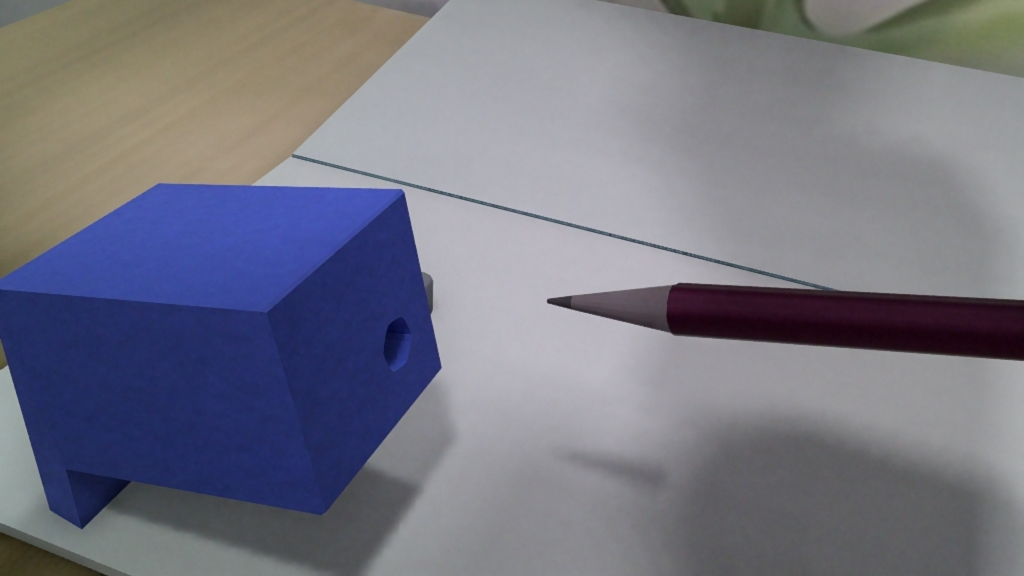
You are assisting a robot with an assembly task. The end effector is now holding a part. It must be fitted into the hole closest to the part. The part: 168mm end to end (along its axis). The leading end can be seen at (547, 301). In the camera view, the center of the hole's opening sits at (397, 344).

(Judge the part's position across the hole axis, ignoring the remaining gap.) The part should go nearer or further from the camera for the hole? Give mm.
Nearer, 1.9 mm.
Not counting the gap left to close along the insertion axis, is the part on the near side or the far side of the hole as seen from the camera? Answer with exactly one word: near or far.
far
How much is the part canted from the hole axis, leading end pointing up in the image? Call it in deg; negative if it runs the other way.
0
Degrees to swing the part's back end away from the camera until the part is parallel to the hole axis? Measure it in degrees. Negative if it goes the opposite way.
1
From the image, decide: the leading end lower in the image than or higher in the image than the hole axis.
higher
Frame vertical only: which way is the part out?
Toward the top
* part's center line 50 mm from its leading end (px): (871, 320)
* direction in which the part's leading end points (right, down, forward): [-0.91, -0.05, 0.41]
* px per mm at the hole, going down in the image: 5.8
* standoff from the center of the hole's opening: 26.2 mm
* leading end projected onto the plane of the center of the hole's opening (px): (407, 291)
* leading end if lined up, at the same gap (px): (538, 357)
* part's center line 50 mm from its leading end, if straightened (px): (871, 323)
